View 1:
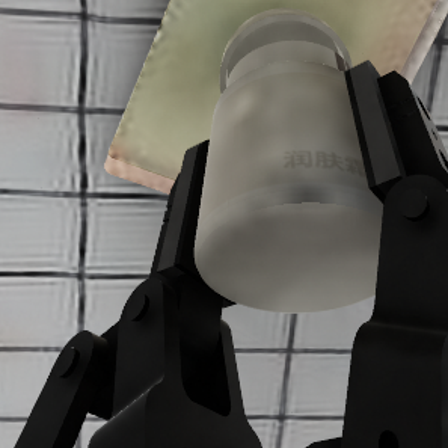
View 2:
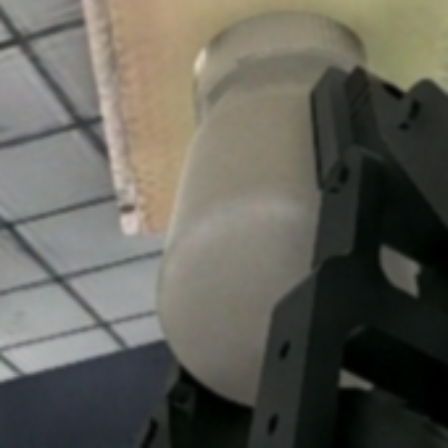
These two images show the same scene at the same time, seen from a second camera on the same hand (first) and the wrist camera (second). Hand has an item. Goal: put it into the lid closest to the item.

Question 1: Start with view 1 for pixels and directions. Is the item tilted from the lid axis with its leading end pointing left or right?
Right
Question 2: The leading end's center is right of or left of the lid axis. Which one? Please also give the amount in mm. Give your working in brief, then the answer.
Leading end at (291, 92), lid at (287, 80)
Gap along the axis ≈ 10.8 mm
Pushed straight in, it lands at (288, 80)
Its miss has a component of 1.0 px right
Scale that way ≈ 2.88 px/mm
Offset = 1.0 / 2.88 = 0.3 mm
Final answer: Right, 0.3 mm
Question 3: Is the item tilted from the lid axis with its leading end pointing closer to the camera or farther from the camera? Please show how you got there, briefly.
If it were straight, the item would be seen about 22° from end-on
It's seen about 44° from end-on
Its tail end leans 44 - 22 = 22° farther from the camera, so its leading end points closer to the camera
Final answer: Closer
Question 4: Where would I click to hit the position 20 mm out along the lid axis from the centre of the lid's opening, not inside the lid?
(293, 103)
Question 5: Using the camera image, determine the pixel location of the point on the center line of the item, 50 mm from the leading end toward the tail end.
(301, 249)
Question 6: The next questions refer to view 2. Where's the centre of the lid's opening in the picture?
(286, 111)
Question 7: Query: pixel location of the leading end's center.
(289, 146)
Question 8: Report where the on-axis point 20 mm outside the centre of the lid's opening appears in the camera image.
(294, 179)
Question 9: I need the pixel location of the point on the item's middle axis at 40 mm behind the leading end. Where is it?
(286, 260)
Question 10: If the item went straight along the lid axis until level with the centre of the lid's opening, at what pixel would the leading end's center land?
(284, 111)
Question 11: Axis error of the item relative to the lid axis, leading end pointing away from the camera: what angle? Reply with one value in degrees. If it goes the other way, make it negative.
22
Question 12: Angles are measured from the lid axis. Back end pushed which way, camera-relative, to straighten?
Away from the camera.
